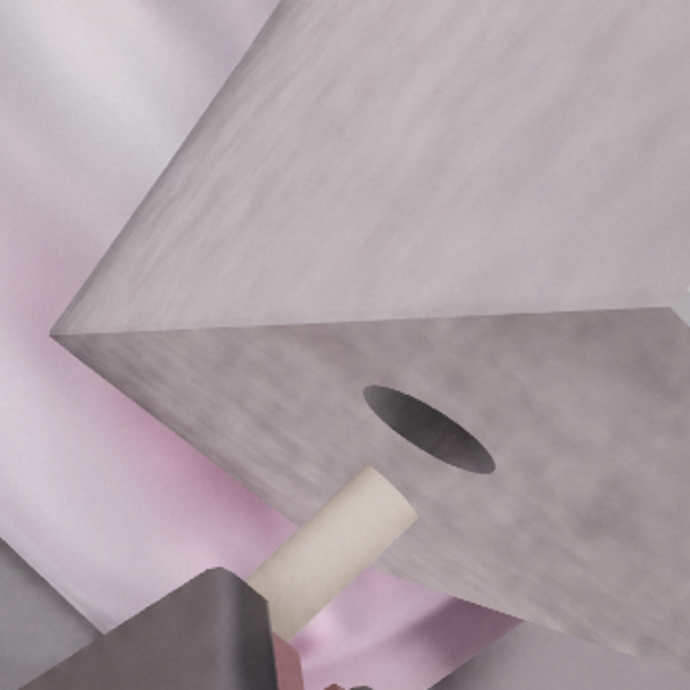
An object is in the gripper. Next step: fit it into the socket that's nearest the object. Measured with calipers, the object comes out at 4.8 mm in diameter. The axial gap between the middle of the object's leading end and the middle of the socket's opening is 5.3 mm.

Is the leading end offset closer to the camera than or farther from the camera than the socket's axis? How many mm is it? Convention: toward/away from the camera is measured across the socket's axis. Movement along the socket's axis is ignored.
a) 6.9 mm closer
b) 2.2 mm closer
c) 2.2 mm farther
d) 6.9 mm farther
b
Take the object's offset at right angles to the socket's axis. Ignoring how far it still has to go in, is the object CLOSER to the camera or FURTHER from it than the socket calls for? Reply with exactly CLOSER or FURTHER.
CLOSER
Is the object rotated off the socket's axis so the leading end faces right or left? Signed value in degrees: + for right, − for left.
12.9
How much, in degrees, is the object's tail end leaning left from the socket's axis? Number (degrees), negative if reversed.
12.9
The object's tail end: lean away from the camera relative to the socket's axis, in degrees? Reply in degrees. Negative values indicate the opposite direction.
4.9
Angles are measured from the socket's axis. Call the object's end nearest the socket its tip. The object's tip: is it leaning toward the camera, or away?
toward
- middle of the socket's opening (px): [427, 430]
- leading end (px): [391, 491]
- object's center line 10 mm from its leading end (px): [278, 599]
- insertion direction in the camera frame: [0.55, -0.83, 0.09]
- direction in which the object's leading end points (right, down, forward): [0.72, -0.69, -0.02]
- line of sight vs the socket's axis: 74.4°
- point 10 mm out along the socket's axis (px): [346, 555]
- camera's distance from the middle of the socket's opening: 8.1 cm
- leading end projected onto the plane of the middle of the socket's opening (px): [435, 423]
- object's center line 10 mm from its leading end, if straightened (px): [306, 621]
